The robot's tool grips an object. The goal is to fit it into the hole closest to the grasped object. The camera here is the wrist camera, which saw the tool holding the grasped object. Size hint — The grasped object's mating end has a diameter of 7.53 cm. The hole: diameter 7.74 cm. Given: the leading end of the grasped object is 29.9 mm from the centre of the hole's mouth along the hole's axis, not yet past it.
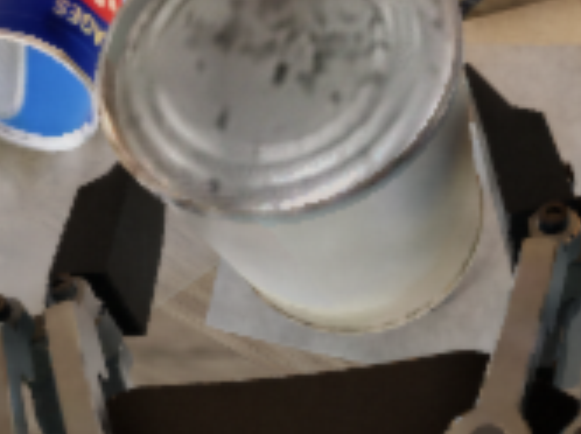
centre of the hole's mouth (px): (393, 208)
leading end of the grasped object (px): (355, 215)
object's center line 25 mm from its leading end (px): (341, 183)
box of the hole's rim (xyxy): [288, 101, 507, 319]
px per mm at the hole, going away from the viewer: 2.8
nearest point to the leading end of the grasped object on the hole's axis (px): (358, 188)
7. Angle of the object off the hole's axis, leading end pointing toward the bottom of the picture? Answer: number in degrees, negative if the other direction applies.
14.0
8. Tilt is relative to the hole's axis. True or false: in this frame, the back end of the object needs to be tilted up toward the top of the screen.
False
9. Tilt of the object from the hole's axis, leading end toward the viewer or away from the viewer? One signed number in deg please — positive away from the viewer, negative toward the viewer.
7.0
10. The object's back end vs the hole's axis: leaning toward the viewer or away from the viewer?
toward
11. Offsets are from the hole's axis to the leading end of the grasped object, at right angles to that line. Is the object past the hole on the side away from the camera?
No
